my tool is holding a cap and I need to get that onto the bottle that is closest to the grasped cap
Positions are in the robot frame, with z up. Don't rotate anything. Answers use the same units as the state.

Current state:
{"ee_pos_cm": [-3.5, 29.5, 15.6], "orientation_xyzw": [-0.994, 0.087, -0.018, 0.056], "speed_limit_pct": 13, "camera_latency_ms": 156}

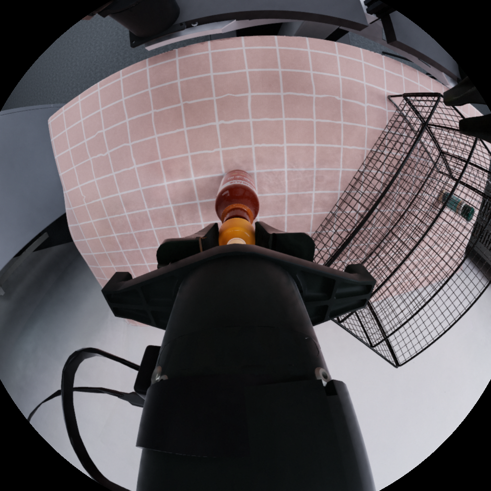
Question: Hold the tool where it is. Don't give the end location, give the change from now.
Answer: [0.0, 0.0, 0.0]
